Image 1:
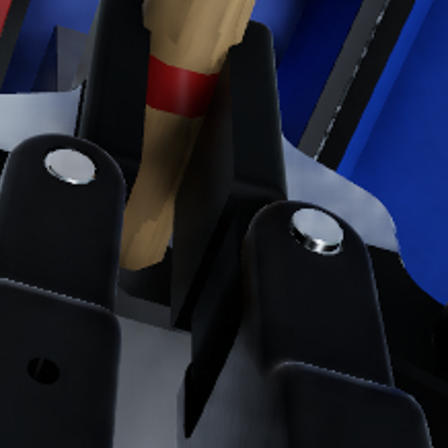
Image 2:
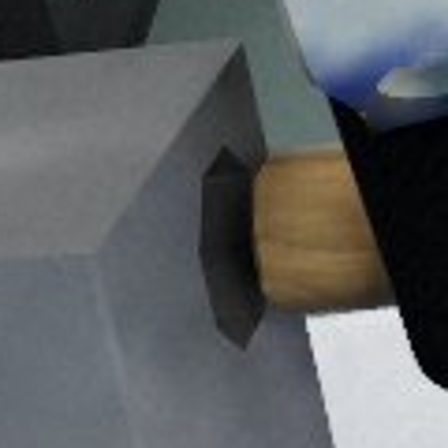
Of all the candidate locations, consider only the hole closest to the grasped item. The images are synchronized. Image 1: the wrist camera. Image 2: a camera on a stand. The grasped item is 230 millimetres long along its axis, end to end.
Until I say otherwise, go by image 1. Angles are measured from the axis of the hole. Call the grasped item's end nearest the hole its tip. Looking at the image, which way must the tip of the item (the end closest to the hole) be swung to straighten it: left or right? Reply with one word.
left

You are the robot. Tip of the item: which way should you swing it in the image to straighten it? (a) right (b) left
b

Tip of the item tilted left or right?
Right

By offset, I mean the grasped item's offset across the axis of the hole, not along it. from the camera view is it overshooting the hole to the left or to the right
to the left

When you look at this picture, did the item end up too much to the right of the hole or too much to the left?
left

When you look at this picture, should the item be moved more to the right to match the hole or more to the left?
right
